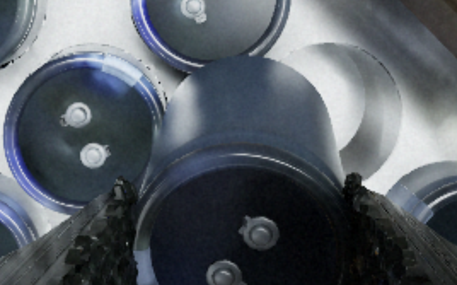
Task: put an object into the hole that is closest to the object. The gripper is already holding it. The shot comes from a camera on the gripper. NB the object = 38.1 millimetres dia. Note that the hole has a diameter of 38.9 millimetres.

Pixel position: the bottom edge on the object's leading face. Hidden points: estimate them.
(246, 211)

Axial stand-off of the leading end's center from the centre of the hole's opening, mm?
27.4 mm

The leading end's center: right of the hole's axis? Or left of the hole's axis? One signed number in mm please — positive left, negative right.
25.4

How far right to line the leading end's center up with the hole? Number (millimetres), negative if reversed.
25.4

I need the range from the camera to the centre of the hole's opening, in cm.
20.9 cm

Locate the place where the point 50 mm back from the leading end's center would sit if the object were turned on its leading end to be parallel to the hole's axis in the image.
(287, 192)

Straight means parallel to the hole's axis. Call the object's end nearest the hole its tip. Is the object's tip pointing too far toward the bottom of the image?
No

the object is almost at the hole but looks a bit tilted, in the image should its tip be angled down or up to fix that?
its tip should be angled down.

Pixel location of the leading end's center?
(246, 134)

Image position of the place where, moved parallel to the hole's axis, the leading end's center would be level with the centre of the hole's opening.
(232, 115)

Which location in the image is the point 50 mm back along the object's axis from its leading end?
(241, 259)

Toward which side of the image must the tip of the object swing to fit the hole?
Left

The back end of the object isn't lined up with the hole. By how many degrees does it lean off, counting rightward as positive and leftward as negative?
-8.2°

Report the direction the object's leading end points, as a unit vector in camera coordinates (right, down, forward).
[0.06, -0.24, 0.97]

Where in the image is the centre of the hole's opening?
(328, 117)

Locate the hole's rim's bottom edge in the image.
(328, 192)

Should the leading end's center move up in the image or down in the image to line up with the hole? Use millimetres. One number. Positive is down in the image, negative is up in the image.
1.0

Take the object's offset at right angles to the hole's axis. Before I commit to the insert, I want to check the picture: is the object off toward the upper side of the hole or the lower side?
It's off toward the upper side in the picture.
